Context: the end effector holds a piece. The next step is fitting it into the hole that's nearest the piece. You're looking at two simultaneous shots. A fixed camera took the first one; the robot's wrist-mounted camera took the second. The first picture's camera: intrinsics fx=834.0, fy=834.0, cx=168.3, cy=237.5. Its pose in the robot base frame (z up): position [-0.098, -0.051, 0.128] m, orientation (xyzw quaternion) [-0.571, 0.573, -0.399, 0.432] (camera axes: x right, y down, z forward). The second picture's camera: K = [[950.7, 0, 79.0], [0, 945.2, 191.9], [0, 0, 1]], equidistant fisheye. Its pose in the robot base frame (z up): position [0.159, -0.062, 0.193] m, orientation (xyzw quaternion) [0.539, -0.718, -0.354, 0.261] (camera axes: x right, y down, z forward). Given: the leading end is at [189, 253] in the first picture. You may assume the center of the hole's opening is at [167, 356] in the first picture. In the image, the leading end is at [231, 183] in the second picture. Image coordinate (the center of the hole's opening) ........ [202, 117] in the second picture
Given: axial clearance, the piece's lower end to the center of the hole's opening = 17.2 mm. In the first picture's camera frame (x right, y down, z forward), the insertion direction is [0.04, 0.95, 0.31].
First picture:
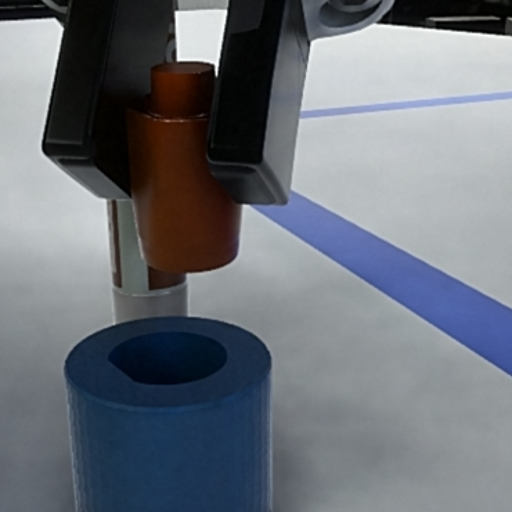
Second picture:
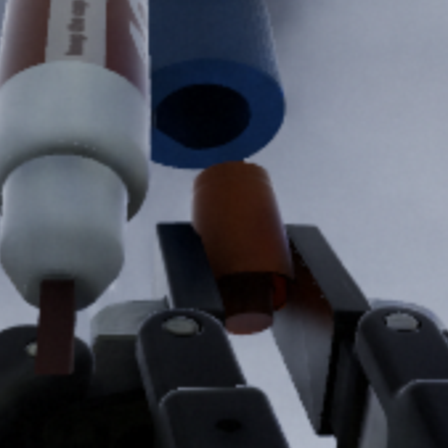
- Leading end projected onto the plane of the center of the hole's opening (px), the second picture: [223, 114]
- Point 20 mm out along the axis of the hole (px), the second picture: [210, 199]
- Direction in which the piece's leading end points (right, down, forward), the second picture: [-0.01, -0.84, 0.54]
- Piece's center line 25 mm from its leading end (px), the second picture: [245, 306]
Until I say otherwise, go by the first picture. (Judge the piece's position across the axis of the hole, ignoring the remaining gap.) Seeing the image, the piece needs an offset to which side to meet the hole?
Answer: The left
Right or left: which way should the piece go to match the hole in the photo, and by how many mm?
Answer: Left, 4.1 mm
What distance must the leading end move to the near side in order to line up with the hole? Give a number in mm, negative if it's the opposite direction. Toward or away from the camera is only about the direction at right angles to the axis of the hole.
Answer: -0.2
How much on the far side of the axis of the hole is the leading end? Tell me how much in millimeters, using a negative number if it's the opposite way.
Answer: -0.2
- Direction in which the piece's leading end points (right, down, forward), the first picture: [0.04, 0.92, 0.39]
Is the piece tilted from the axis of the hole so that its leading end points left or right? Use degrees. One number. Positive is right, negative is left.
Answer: 0
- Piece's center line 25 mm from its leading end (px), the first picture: [183, 90]
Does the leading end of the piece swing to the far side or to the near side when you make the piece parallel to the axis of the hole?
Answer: Near side
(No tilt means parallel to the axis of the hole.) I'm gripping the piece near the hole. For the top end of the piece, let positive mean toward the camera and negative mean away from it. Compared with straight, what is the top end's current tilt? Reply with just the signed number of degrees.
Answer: 5
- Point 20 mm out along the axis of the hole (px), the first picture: [162, 236]
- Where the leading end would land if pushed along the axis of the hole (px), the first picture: [193, 356]
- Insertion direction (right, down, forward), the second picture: [0.01, -0.79, 0.61]
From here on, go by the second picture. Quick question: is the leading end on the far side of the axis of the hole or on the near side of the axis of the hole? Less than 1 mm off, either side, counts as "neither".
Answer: neither
